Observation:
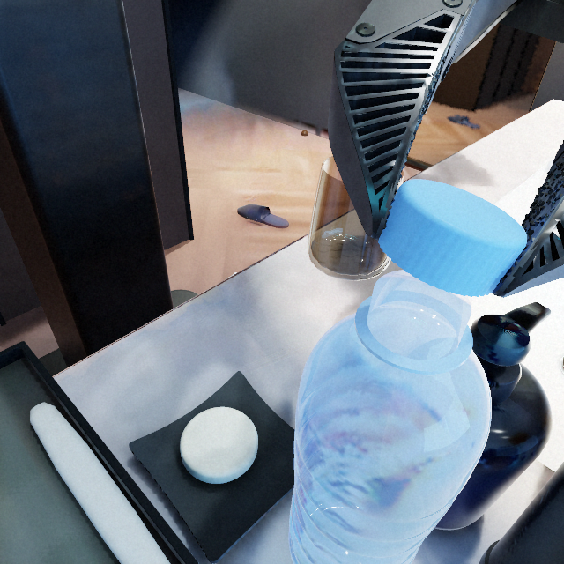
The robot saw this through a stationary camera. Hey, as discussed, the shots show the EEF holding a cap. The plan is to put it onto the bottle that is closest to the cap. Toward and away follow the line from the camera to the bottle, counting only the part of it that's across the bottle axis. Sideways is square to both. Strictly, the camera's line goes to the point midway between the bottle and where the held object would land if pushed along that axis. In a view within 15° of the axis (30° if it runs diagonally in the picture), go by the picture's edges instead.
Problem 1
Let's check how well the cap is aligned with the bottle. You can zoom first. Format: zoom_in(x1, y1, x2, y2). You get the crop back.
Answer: zoom_in(330, 180, 530, 380)
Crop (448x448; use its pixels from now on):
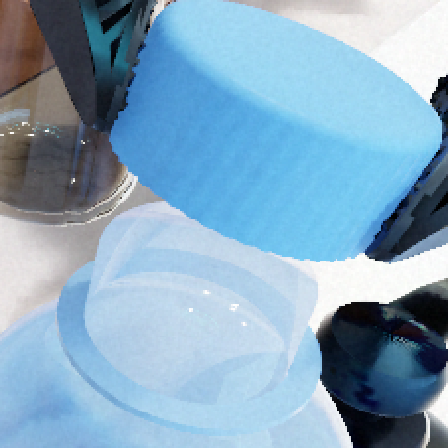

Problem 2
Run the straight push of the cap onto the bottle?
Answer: Not yet. Tilt the cap's rear end 11° left and 8° toward the camera, pivoting on its bottom. Then slide it straight on.

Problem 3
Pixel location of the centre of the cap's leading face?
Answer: (237, 173)

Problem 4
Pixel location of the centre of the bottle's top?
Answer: (206, 264)

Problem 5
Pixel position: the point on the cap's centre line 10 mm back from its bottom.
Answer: (282, 94)

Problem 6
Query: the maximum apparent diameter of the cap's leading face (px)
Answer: 290 px

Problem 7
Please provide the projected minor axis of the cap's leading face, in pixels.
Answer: 111 px

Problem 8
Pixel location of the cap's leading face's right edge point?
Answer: (372, 235)

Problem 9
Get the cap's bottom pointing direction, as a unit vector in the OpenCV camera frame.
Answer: [-0.27, 0.79, 0.56]

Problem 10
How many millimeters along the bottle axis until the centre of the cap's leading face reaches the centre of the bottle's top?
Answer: 13 mm

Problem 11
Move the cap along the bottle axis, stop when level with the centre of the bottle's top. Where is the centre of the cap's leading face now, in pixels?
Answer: (208, 263)
